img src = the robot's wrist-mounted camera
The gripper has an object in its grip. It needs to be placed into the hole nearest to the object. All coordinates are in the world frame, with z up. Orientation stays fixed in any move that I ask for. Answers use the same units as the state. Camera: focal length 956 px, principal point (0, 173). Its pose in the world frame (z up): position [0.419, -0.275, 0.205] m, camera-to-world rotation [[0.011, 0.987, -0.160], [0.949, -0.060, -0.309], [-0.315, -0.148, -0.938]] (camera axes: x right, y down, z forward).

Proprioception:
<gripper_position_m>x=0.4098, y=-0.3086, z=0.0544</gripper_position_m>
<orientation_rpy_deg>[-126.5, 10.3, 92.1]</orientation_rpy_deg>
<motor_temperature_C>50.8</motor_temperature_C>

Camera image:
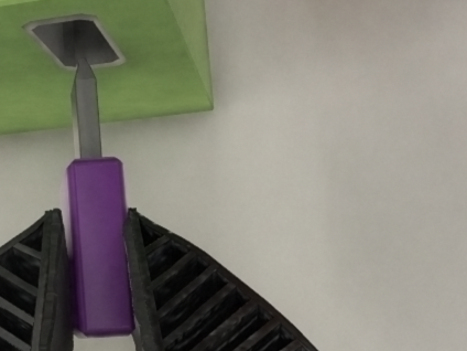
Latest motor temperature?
50.8 C
